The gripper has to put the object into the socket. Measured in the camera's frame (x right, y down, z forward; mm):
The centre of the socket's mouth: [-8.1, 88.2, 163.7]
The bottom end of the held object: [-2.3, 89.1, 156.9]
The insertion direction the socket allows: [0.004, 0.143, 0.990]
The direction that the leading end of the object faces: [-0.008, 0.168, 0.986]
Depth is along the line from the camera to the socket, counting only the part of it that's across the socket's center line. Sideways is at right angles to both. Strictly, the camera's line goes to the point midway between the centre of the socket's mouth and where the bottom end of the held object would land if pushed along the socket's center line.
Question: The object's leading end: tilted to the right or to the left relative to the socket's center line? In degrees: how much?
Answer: 1 deg left

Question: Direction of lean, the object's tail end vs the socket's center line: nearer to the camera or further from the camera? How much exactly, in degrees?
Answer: 2 deg nearer

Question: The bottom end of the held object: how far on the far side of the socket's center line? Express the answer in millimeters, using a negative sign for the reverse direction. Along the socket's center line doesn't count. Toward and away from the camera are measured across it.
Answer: 1.3

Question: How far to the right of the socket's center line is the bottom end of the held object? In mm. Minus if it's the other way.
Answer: 5.9
